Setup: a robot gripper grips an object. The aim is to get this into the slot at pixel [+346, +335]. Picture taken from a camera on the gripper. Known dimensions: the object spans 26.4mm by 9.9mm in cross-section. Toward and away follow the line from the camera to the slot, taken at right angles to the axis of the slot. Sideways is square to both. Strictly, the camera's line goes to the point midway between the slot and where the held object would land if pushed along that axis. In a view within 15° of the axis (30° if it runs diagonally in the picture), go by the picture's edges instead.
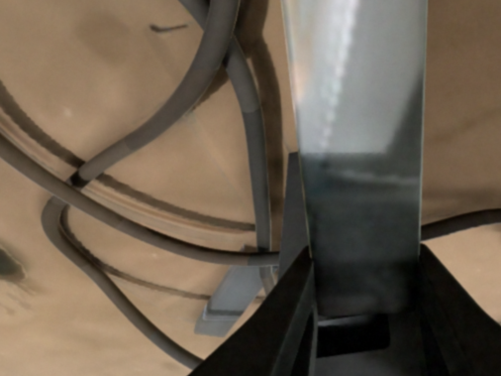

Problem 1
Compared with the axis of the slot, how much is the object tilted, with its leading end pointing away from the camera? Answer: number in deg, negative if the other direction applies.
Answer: -14

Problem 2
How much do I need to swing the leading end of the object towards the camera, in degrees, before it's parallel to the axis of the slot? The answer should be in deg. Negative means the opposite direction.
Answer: -14

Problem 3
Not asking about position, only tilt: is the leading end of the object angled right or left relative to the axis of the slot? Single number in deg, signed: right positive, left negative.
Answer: -18

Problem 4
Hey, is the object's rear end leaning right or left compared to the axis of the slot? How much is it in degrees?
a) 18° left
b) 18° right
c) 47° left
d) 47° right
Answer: b
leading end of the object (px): (366, 299)
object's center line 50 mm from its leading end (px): (359, 124)
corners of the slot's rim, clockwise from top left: (304, 323), (387, 311), (391, 347), (303, 360)
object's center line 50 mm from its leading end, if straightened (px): (311, 184)
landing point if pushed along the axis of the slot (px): (381, 330)
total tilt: 23°
